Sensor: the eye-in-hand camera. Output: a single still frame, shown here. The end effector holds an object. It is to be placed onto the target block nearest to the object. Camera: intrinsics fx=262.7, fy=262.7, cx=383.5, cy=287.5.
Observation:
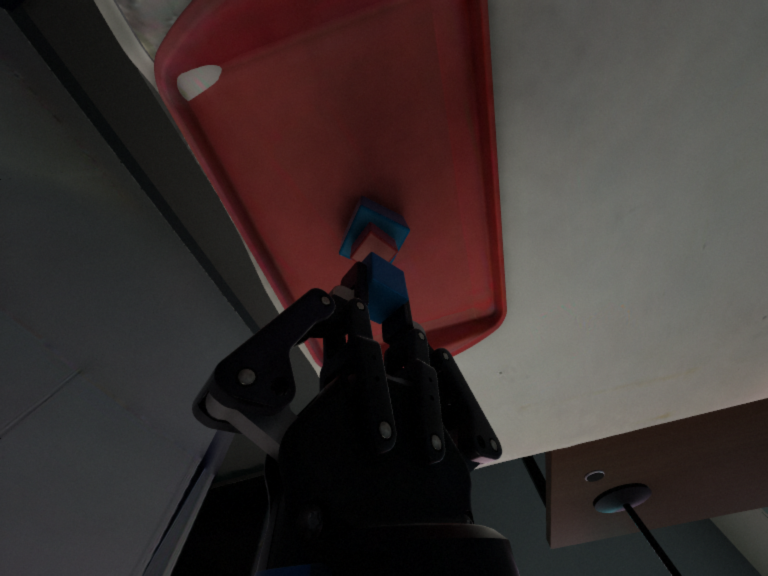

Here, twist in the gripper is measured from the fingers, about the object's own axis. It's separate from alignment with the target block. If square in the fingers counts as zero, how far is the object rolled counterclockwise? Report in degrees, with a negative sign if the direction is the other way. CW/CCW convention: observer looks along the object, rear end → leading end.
-1
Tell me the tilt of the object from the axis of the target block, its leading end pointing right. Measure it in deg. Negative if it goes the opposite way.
+1
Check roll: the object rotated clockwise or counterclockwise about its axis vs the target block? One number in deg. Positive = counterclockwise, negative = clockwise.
0
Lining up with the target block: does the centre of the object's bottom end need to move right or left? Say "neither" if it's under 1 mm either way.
neither
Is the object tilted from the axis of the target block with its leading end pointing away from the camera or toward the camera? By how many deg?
13 deg toward
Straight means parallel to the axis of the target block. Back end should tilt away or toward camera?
toward
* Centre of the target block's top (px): [374, 254]
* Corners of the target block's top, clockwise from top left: [370, 230], [399, 251], [377, 277], [349, 258]
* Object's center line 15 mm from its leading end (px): [375, 289]
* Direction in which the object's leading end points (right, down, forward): [-0.06, -0.67, 0.74]
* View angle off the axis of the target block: 22 deg
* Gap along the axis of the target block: 35.1 mm
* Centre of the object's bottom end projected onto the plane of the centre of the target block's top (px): [373, 255]
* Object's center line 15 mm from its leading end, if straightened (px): [376, 284]
